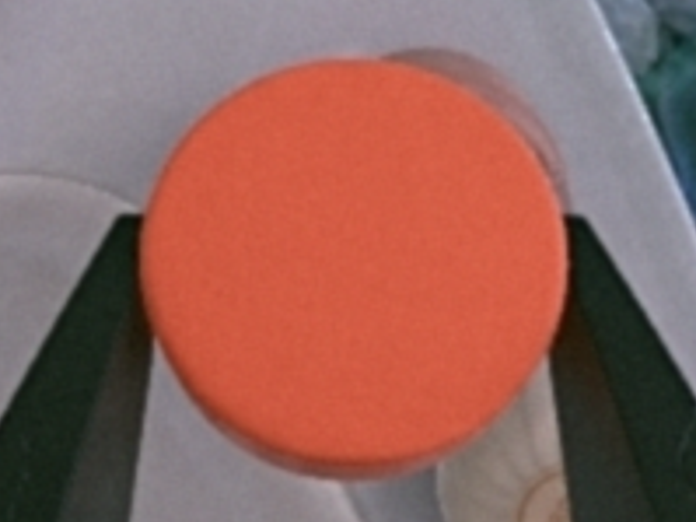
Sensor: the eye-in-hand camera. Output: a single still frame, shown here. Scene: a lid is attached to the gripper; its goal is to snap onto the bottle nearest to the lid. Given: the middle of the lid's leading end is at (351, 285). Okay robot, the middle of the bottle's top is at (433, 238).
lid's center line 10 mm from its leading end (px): (353, 263)
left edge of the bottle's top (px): (290, 231)
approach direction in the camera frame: [0.08, -0.38, 0.92]
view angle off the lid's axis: 17.1 degrees
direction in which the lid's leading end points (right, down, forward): [0.00, 0.27, 0.96]
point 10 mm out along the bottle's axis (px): (434, 257)
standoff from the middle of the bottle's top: 28.0 mm
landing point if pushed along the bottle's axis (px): (360, 227)
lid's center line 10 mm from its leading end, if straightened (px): (346, 312)

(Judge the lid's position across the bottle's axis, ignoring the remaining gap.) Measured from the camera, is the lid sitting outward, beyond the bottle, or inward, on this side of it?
Inward

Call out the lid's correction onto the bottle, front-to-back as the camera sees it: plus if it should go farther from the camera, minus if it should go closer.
+1.2 mm

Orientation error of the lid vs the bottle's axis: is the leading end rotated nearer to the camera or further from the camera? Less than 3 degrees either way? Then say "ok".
further

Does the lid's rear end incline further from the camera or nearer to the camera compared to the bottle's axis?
nearer
